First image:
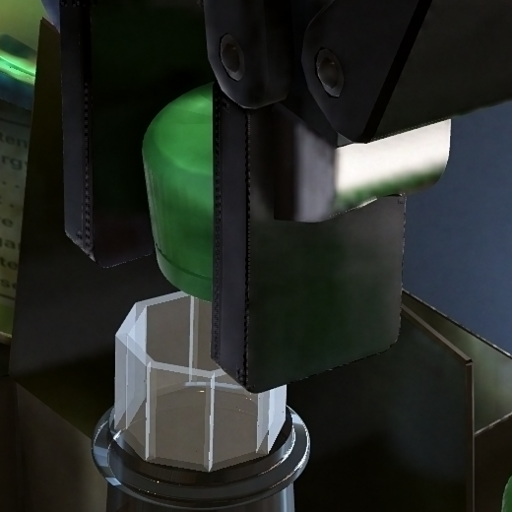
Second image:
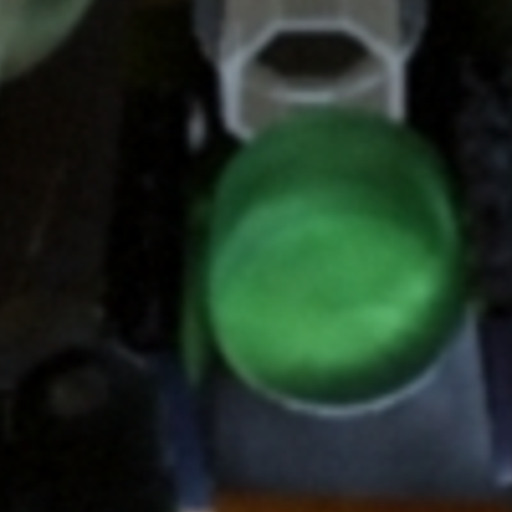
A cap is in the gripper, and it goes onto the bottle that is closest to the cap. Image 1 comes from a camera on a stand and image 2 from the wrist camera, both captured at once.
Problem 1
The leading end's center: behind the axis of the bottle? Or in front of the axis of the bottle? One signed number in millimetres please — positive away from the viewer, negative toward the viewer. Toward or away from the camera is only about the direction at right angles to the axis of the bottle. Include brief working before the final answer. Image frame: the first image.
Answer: The first image: leading end at (263, 245), bottle at (202, 331)
The second image: leading end at (335, 214), bottle at (313, 94)
Let g be the gap along the axis, d the offset away from the first image's camera, and s the offset to the right in the first image
s ≈ 7.1 mm
In the first image it looks 10.5 mm out along the axis: 0.86 g + 0.52 d - 0.01 s = 10.5
In the second image it looks 1.6 mm across the axis (right is positive): 0.86 d - 0.51 s = 1.6
Solving: g = 8.6 mm, d = 6.1 mm
Final answer: 6.1
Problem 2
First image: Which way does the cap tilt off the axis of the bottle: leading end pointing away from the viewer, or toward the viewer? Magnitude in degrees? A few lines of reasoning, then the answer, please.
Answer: Leading end at (263, 245)
10 mm back along its center line: (254, 175)
If it were straight, that would be at (266, 171)
The difference has a component of 3.4 px toward the viewer
At about 4.03 px/mm, that's 3.4 / 4.03 = 0.8 mm
Its back end leans asin(0.8 / 10) = 5° that way, so its leading end points away from the viewer
Final answer: Away, 5°
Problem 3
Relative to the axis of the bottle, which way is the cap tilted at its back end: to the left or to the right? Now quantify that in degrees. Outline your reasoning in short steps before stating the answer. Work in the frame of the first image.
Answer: Leading end at (263, 245)
10 mm back along its center line: (254, 175)
If it were straight, that would be at (266, 171)
The difference has a component of 11.1 px to the left
At about 8.48 px/mm, that's 11.1 / 8.48 = 1.3 mm
Its back end leans asin(1.3 / 10) = 7° that way, so its leading end points to the right
Final answer: Left, 7°
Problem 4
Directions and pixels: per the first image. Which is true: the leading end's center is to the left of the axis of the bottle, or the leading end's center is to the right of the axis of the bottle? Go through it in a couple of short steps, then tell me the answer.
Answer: Leading end at (263, 245), bottle at (202, 331)
Gap along the axis ≈ 8.6 mm
Pushed straight on, it lands at (262, 307)
Its miss has a component of 58.9 px to the right
Scale that way ≈ 8.34 px/mm
Offset = 58.9 / 8.34 = 7.1 mm
Final answer: Right
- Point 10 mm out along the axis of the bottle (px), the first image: (204, 258)
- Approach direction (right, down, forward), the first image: [-0.06, 0.85, 0.52]
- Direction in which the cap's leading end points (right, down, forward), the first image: [0.07, 0.80, 0.59]
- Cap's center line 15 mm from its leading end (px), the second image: (340, 300)
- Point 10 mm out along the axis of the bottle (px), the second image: (317, 155)
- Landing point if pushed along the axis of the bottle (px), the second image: (332, 160)
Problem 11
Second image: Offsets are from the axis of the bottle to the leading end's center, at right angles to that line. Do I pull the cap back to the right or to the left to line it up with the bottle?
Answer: left
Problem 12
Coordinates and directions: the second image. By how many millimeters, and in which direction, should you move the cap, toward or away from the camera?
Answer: 9.2 mm toward the camera
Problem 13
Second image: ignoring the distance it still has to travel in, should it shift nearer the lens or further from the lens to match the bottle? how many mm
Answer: nearer the lens, 9.2 mm
